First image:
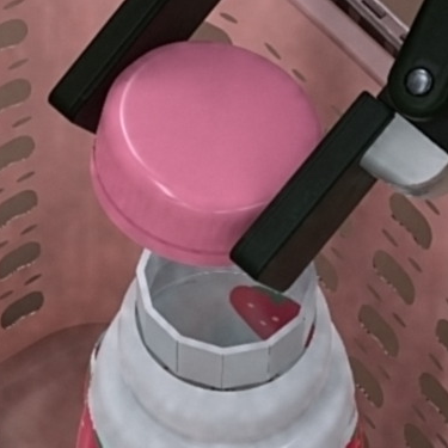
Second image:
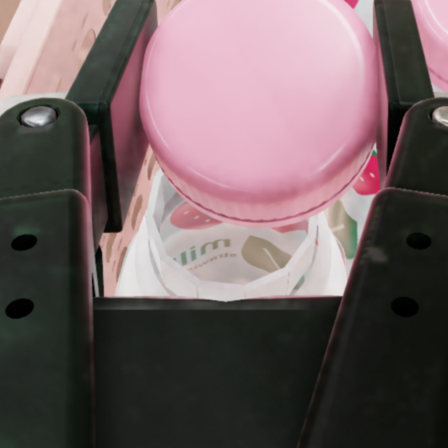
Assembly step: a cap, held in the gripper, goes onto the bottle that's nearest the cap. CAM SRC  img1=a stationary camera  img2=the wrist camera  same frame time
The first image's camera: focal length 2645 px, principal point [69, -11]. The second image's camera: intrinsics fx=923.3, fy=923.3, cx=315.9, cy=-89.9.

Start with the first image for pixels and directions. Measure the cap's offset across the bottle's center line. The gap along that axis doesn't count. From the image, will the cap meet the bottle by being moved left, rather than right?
No
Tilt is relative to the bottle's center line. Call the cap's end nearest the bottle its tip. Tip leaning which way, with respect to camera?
Toward the camera.
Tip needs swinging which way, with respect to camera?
Away from the camera.
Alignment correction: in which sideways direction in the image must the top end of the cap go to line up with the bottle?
Left
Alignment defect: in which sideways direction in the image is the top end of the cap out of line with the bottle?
Right
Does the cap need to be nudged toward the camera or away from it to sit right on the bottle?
Toward it
